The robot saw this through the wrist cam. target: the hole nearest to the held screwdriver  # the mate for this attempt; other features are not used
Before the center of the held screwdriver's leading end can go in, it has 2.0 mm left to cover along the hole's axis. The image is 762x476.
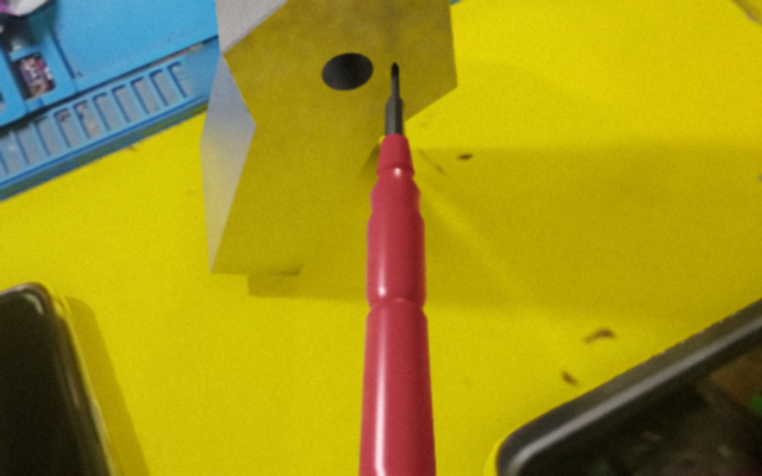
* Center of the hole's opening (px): (347,72)
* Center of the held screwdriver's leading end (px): (394,61)
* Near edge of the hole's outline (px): (342,53)
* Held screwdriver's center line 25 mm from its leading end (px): (395,164)
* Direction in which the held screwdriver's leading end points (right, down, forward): [0.00, -0.86, 0.51]
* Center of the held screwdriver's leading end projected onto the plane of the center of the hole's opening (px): (392,54)
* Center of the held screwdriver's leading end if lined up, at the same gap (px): (349,79)

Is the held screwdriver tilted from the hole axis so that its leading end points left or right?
Right

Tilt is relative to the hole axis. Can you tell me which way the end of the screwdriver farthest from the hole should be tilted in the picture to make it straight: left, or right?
Right

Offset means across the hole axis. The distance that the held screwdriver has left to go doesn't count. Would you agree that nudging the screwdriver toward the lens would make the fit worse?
Yes

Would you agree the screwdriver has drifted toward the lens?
Yes
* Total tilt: 11 deg
